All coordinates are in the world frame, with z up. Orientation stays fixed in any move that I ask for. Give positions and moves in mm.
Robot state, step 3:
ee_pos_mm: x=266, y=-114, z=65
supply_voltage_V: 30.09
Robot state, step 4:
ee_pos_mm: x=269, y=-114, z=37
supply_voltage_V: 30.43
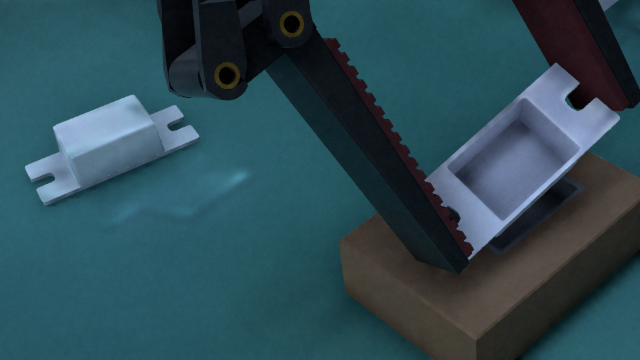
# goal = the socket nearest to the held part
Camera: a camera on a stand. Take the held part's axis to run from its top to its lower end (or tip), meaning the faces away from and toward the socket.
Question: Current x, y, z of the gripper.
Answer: x=269, y=-114, z=37

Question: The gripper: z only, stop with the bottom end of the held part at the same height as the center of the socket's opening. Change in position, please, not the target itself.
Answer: x=0, y=0, z=-9

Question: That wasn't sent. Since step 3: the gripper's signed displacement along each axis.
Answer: x=3, y=0, z=-28

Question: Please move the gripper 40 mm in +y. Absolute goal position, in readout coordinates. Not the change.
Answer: x=269, y=-74, z=37

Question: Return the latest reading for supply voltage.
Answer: 30.43 V
